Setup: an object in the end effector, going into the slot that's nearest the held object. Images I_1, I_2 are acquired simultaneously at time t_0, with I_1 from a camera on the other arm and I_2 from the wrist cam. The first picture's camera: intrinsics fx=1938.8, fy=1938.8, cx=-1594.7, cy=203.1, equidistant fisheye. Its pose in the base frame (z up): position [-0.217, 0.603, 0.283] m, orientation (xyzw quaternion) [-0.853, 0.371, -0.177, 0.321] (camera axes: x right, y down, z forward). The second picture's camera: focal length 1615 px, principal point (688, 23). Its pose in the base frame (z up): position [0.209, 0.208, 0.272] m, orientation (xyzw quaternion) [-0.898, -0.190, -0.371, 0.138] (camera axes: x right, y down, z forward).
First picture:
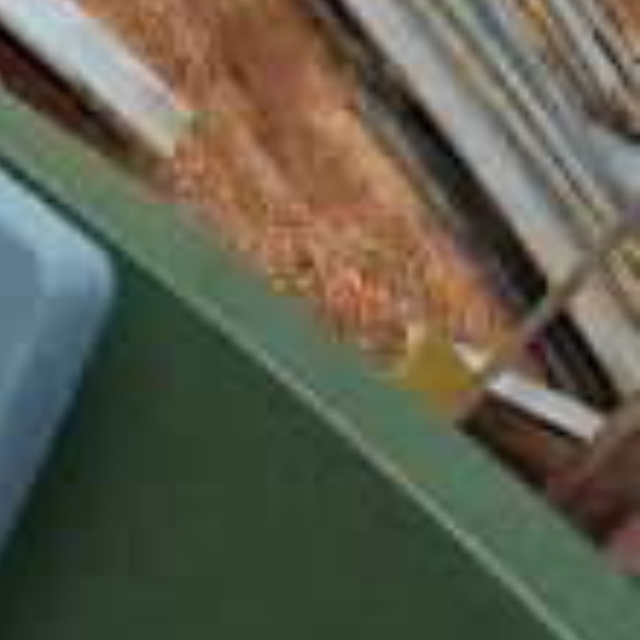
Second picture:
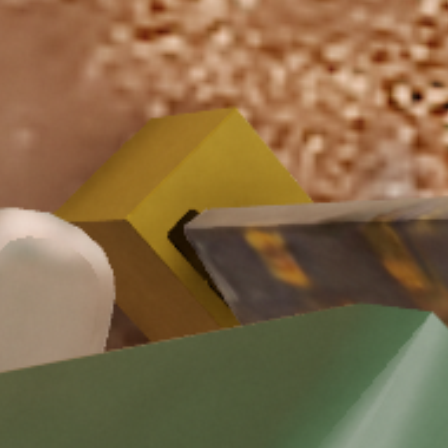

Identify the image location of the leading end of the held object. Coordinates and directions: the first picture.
(452, 410)
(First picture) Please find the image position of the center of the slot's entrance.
(449, 415)
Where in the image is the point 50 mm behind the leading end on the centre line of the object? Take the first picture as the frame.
(553, 304)
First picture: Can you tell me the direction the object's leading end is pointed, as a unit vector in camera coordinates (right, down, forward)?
[-0.06, 0.66, 0.75]
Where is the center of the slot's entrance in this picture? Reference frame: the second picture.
(219, 267)
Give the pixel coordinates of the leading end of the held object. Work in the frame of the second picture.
(227, 269)
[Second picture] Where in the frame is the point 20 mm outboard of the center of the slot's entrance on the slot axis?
(284, 266)
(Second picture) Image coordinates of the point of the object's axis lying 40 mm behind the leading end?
(362, 269)
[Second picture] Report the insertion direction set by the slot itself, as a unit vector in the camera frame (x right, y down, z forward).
[-0.72, 0.11, 0.69]
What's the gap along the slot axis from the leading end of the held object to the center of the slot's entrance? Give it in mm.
1.8 mm
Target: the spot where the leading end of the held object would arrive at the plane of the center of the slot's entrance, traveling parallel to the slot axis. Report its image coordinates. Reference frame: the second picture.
(222, 269)
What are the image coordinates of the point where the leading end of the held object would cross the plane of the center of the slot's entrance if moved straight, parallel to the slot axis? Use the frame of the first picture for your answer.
(449, 414)
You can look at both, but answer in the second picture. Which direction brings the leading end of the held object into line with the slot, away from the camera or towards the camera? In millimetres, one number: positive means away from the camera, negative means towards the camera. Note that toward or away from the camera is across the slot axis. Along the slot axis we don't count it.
-0.6
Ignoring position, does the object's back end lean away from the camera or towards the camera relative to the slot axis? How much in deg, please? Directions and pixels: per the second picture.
towards, 1°
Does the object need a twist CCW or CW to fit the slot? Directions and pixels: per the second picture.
It needs a 10° twist CCW.
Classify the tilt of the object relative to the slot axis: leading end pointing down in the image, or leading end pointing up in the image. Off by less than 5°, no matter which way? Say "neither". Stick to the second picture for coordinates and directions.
neither
